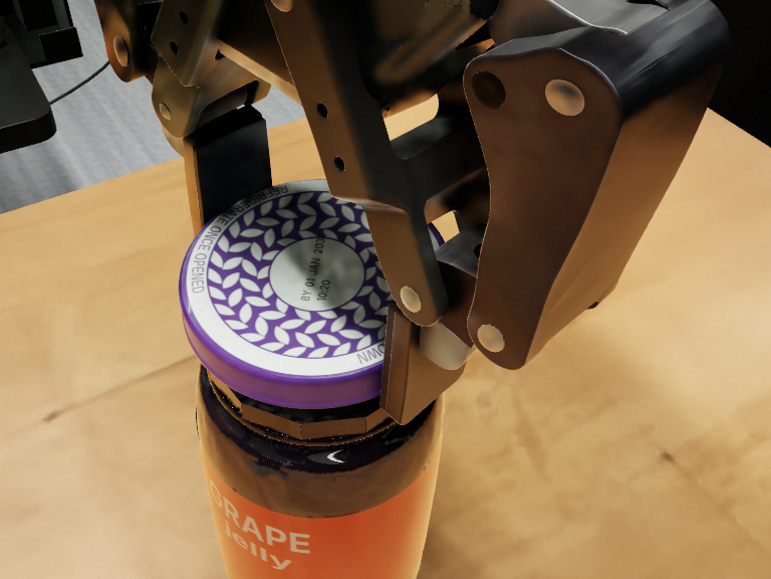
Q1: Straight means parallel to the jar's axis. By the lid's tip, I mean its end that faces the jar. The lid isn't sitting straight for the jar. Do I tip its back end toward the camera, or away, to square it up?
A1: Away

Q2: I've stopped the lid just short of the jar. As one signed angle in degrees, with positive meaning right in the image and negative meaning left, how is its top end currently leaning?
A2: -2°

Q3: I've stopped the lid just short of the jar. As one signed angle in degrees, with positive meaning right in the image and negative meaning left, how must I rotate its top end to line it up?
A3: 2°

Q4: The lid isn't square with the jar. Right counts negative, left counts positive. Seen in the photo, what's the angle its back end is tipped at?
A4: 2°

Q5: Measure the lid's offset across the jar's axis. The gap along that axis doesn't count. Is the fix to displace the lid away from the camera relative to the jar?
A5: Yes

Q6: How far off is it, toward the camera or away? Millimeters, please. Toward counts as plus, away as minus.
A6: +1.0 mm

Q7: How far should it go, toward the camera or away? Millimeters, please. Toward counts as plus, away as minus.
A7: -1.0 mm
